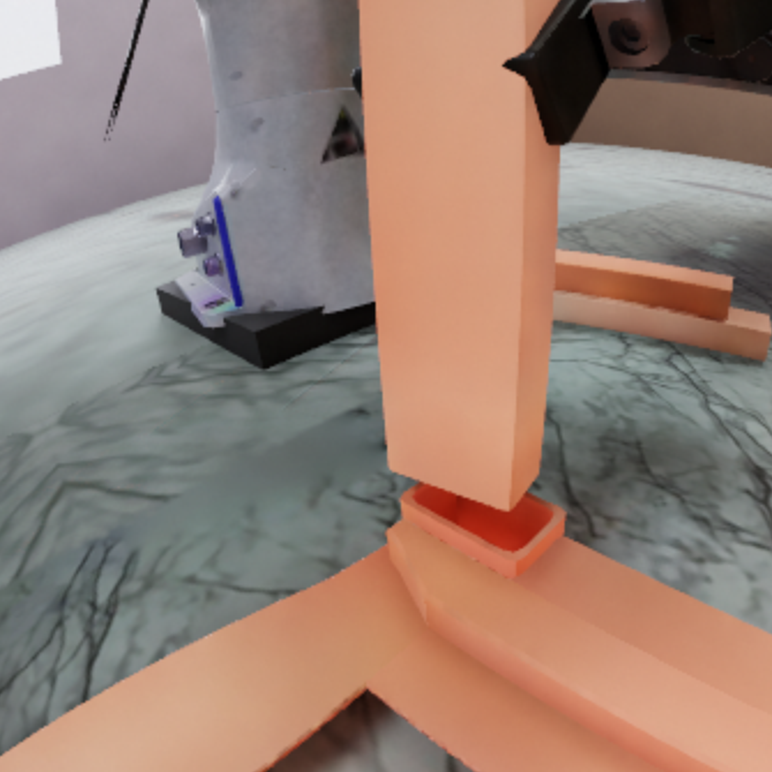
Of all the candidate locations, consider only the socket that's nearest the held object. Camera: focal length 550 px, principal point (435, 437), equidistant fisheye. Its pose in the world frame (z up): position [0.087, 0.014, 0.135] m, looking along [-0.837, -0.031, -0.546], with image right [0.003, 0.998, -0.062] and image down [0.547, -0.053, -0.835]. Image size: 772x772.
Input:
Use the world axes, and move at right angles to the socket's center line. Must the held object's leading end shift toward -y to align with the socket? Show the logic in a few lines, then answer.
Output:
Move to the right ≈ 4.4 mm, along [0.04, 1.00, 0.00]
Move further from the camera ≈ -3.9 mm, along [-1.00, 0.04, 0.00]
y: 4.4 × 1.0 + -3.9 × 0.04 = 4.2 mm
Answer: no
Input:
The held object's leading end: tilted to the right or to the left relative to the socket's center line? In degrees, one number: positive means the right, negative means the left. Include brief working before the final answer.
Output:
Leading end at (464, 469)
50 mm back along its center line: (464, 283)
If it were straight, that would be at (455, 284)
The difference has a component of 8.4 px to the right
At about 4.58 px/mm, that's 8.4 / 4.58 = 1.8 mm
Its rear end leans asin(1.8 / 50) = 2° that way, so its leading end points to the left
Answer: -2
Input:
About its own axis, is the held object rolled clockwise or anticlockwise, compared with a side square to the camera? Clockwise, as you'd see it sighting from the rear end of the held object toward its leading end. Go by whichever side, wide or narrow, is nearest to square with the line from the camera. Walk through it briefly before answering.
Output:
Across its leading end, its midline runs from (407, 450) to (526, 490)
Square to the camera, that would run from (395, 469) to (532, 469)
So it's rolled about 29° clockwise
Answer: clockwise
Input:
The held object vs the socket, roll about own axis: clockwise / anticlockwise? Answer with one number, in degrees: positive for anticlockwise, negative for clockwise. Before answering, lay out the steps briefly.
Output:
Across its leading end, its midline runs from (407, 450) to (526, 490)
Matched to the socket, that would run from (414, 445) to (520, 497)
So it's rolled about 11° anticlockwise
Answer: 11
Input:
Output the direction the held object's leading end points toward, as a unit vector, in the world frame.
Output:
[0.00, -0.04, -1.00]
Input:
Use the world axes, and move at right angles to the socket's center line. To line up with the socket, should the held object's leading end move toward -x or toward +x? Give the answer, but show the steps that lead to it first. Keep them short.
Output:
Move to the right ≈ 4.4 mm, along [0.04, 1.00, 0.00]
Move further from the camera ≈ -3.9 mm, along [-1.00, 0.04, 0.00]
x: 4.4 × 0.04 + -3.9 × -1.0 = 4.1 mm
Answer: +x
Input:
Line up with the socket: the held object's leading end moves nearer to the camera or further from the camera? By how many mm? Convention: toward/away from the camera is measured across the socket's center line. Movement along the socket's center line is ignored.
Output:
nearer, 3.9 mm
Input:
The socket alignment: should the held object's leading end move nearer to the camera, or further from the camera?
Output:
nearer
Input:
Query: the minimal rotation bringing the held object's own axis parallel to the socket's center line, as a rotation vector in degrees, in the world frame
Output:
[2, 0, 0]
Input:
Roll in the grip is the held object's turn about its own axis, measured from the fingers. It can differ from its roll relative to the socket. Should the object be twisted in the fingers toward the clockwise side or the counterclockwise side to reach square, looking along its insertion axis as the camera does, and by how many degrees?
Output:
the clockwise side, 8 degrees
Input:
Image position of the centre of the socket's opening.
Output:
(481, 505)
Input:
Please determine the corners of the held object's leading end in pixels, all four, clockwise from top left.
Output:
(386, 468), (426, 433), (541, 469), (509, 512)
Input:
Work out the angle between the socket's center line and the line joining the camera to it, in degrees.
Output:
50°
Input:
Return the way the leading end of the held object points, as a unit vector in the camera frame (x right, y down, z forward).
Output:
[0.02, 0.84, 0.54]
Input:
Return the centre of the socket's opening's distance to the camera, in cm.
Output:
14.7 cm
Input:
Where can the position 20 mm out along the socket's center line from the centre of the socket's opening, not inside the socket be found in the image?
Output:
(480, 443)
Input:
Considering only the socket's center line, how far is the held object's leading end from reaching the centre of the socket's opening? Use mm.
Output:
9.3 mm
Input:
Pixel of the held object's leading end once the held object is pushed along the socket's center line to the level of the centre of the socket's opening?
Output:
(465, 496)
